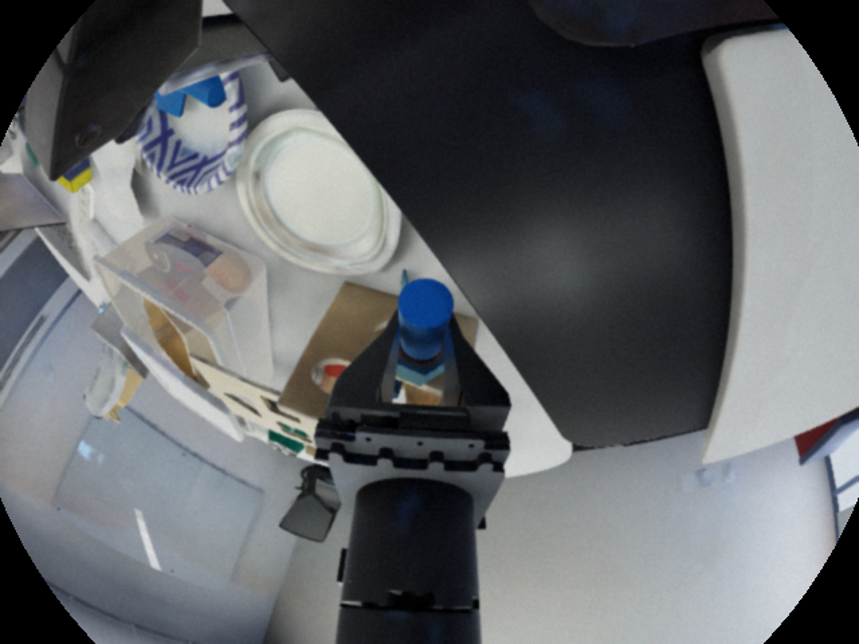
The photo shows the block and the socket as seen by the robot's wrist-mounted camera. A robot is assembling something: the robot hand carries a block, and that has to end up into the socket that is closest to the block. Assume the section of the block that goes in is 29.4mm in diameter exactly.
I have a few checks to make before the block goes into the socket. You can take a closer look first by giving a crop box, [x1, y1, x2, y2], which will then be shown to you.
[340, 230, 490, 380]
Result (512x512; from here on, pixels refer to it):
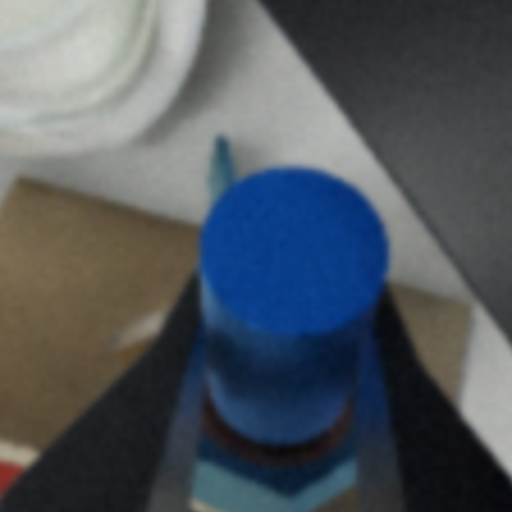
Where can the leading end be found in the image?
(280,376)
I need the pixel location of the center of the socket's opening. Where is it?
(270,392)
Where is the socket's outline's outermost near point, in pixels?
(249,450)
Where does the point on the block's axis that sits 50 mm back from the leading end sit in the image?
(292,274)
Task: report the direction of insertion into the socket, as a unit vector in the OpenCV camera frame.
[-0.23, 0.61, 0.76]
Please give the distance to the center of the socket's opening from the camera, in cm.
23.1 cm
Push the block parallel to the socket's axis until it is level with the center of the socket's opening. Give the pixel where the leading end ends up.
(271,399)
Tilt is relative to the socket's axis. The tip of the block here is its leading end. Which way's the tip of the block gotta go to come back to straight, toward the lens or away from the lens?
Toward
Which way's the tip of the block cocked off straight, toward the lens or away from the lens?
Away
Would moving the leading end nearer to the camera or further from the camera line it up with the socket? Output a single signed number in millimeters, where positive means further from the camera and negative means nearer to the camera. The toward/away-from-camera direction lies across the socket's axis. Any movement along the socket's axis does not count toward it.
1.8
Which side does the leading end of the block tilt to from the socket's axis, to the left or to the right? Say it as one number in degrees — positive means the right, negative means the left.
5
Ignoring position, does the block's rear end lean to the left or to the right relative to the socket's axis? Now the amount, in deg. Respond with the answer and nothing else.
Left, 5 degrees
